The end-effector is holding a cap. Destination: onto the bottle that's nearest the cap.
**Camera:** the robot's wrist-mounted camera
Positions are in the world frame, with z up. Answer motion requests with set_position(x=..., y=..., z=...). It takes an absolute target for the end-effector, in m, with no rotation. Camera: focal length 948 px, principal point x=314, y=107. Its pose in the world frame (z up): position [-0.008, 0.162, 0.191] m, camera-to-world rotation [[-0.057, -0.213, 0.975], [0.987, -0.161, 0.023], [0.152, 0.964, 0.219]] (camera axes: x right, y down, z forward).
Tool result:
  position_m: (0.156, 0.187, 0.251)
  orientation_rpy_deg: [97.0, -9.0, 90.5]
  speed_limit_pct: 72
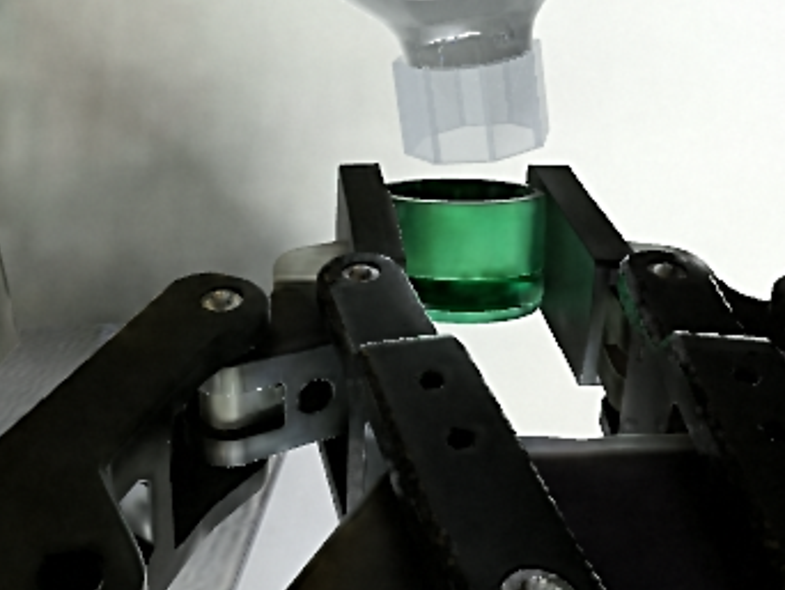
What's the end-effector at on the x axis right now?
0.156 m

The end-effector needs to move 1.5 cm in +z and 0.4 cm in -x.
set_position(x=0.152, y=0.187, z=0.266)
